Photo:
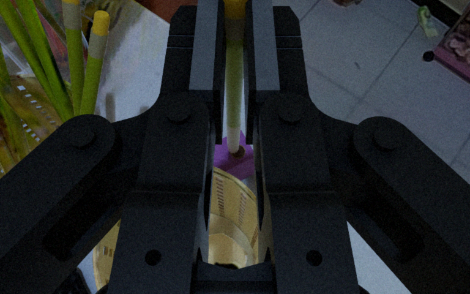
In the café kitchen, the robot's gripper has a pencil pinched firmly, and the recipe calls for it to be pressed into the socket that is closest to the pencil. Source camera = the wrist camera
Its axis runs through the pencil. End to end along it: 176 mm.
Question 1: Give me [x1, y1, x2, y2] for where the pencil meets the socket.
[170, 80, 270, 180]
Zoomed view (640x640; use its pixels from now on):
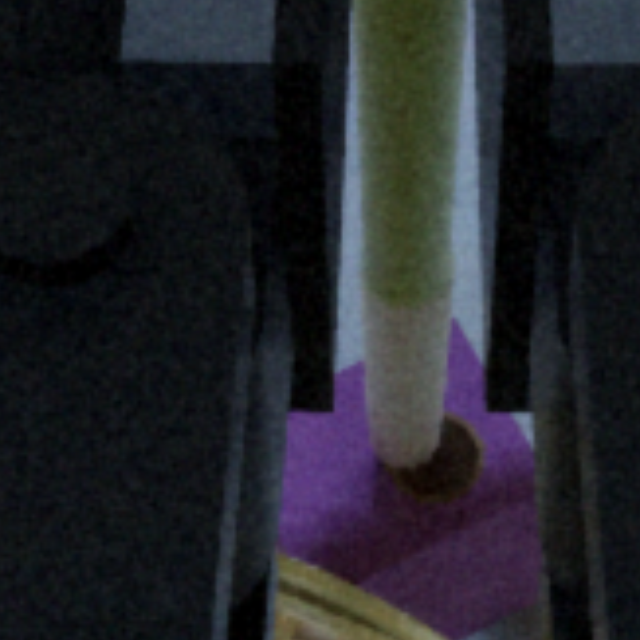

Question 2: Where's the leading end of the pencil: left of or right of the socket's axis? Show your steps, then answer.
Bottom at (404, 437), socket at (435, 456)
Gap along the axis ≈ 4.6 mm
Pushed straight in, it lands at (404, 453)
Its miss has a component of 30.8 px left
Scale that way ≈ 9.56 px/mm
Offset = 30.8 / 9.56 = 3.2 mm
Answer: Left

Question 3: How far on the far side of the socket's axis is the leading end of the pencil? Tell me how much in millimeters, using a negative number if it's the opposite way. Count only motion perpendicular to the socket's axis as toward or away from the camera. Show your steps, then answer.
Bottom at (404, 437), socket at (435, 456)
Gap along the axis ≈ 4.6 mm
Pushed straight in, it lands at (404, 453)
Its miss has a component of 1.8 px away from the camera
Scale that way ≈ 8.88 px/mm
Offset = 1.8 / 8.88 = 0.2 mm
Answer: 0.2

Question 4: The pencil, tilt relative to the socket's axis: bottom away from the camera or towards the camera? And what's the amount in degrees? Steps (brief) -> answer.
Bottom at (404, 437)
50 mm back along its center line: (406, 307)
If it were straight, that would be at (407, 216)
The difference has a component of 88.0 px towards the camera
At about 10.62 px/mm, that's 88.0 / 10.62 = 8.3 mm
Its rear end leans asin(8.3 / 50) = 10° that way, so its bottom points away from the camera
Answer: 10° away

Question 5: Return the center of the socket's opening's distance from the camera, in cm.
27.3 cm

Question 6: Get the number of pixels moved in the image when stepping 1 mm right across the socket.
9.6

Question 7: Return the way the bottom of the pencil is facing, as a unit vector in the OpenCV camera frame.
[-0.01, 0.22, 0.98]

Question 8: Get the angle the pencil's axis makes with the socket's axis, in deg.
10
